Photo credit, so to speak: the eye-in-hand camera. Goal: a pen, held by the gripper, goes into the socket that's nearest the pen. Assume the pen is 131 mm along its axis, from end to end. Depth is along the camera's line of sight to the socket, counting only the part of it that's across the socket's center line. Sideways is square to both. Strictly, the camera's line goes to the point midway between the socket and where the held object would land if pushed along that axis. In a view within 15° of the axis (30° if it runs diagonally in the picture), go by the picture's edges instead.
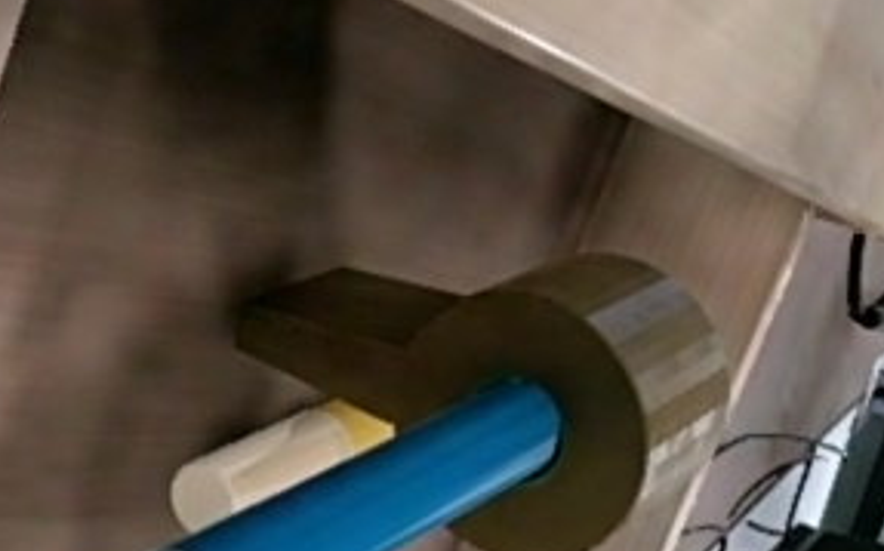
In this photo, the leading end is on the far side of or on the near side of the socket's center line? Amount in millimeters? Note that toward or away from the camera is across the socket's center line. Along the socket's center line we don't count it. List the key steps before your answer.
Leading end at (526, 420), socket at (513, 430)
Gap along the axis ≈ 2.8 mm
Pushed straight in, it lands at (534, 416)
Its miss has a component of 25.2 px to the near side
Scale that way ≈ 5.35 px/mm
Offset = 25.2 / 5.35 = 4.7 mm
So: 4.7 mm to the near side

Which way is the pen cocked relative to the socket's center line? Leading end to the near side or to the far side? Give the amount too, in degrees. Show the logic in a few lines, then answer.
If it were straight, the pen would be seen about 30° from end-on
It's seen about 32° from end-on
Its rear end leans 32 - 30 = 2° to the far side, so its leading end points to the near side
So: 2° to the near side

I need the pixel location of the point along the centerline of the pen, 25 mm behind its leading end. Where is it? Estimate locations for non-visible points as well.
(448, 462)

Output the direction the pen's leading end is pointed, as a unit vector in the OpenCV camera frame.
[0.61, -0.25, 0.75]

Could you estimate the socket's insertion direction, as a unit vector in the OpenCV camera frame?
[0.59, -0.25, 0.77]

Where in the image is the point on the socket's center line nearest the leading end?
(505, 435)
